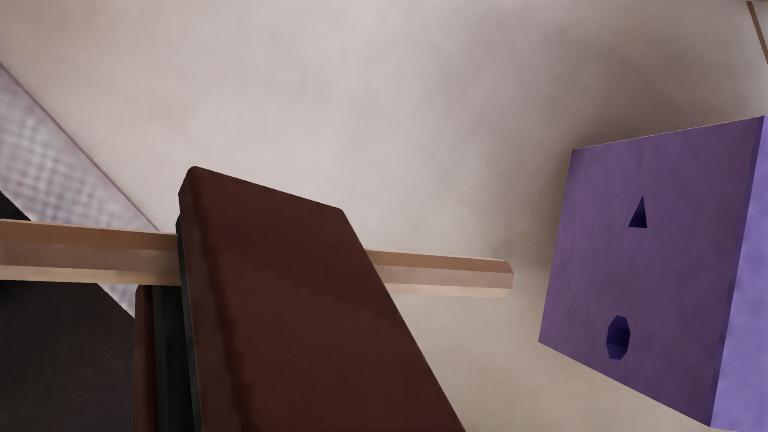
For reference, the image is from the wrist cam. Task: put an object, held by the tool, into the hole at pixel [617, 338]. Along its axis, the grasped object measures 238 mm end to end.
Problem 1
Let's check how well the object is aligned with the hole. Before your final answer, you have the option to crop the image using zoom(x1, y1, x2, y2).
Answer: zoom(358, 22, 768, 432)
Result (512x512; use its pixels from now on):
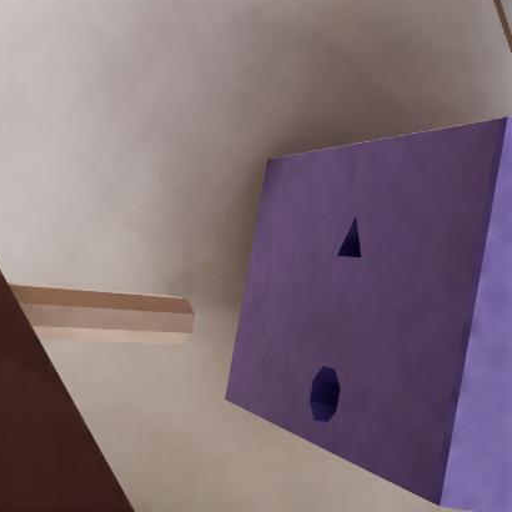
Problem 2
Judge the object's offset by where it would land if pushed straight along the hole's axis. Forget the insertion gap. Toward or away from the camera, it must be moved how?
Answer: Away from the camera
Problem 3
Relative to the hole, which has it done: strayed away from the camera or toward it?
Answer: toward
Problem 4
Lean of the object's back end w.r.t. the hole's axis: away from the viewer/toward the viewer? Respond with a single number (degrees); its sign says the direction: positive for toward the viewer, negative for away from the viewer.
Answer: 32.2
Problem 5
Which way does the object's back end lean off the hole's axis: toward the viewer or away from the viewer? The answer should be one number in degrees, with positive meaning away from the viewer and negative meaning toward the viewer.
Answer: -32.2
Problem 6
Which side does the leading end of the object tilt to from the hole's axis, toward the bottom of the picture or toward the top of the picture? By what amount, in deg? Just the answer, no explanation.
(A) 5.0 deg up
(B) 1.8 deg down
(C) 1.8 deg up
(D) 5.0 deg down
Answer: A
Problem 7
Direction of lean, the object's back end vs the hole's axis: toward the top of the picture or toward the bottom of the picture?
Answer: Down
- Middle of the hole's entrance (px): (324, 394)
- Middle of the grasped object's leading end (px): (175, 319)
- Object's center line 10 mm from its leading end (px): (127, 316)
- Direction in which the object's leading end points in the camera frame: [0.74, 0.09, 0.67]
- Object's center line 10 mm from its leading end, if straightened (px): (106, 307)
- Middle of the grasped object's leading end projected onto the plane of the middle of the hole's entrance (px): (358, 351)
